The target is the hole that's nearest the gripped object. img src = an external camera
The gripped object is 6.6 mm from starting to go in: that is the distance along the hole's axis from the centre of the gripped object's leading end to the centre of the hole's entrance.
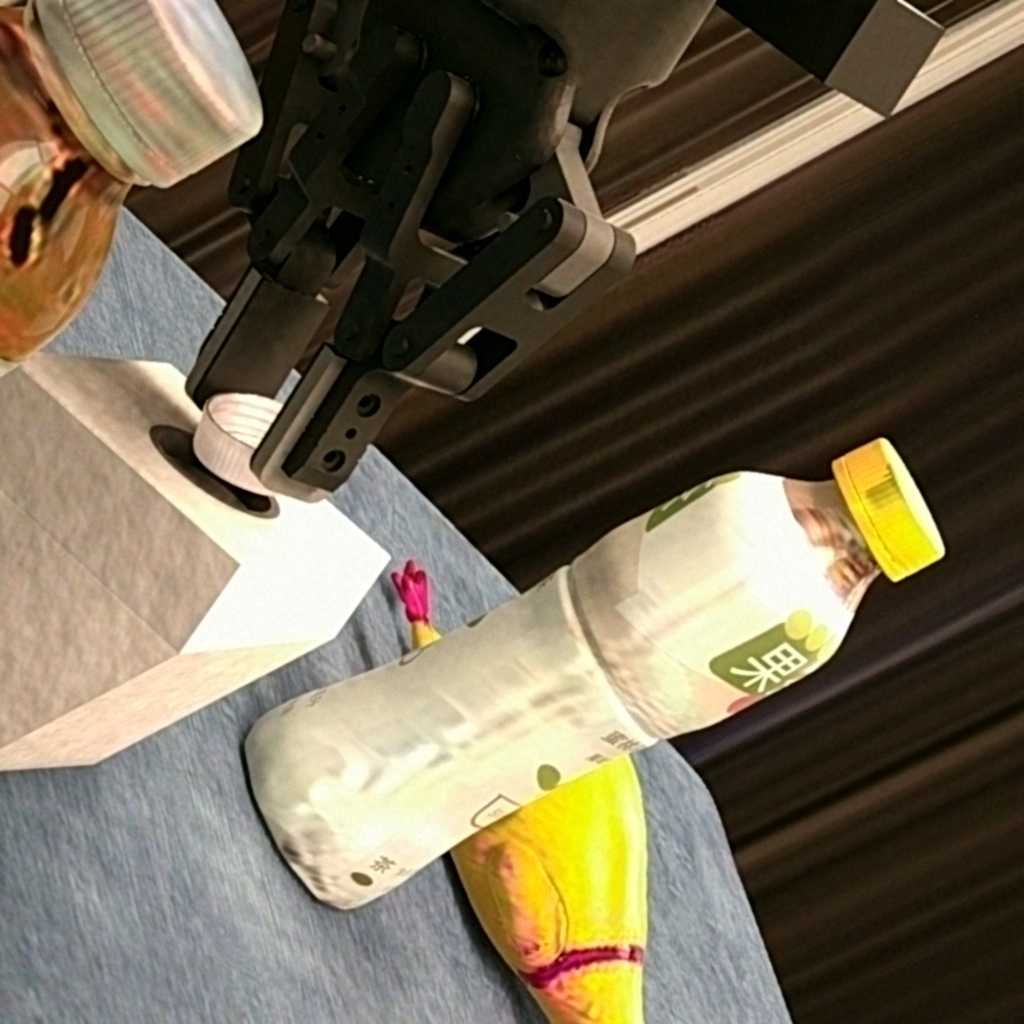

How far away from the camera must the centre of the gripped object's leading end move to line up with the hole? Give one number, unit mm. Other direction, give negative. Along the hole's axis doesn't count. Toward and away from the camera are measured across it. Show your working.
Leading end at (253, 465), hole at (215, 471)
Gap along the axis ≈ 6.6 mm
Pushed straight in, it lands at (239, 486)
Its miss has a component of 0.7 px away from the camera
Scale that way ≈ 1.18 px/mm
Offset = 0.7 / 1.18 = 0.6 mm
Final answer: -0.6
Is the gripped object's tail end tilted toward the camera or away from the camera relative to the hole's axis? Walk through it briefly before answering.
If it were straight, the gripped object would be seen about 74° from end-on
It's seen about 66° from end-on
Its tail end leans 74 - 66 = 8° toward the camera, so its leading end points away from the camera
Final answer: Toward
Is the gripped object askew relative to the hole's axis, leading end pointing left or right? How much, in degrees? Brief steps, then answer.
Leading end at (253, 465)
10 mm back along its center line: (266, 430)
If it were straight, that would be at (275, 433)
The difference has a component of 8.9 px left
At about 4.1 px/mm, that's 8.9 / 4.1 = 2.2 mm
Its tail end leans asin(2.2 / 10) = 13° that way, so its leading end points right
Final answer: Right, 13°
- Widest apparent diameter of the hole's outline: 134 px
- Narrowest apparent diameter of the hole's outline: 39 px
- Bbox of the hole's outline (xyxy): [158, 430, 271, 512]
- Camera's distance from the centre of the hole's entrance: 68.9 cm
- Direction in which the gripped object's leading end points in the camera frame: [-0.36, 0.85, 0.39]
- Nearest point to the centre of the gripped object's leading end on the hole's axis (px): (229, 450)
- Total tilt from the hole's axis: 15°
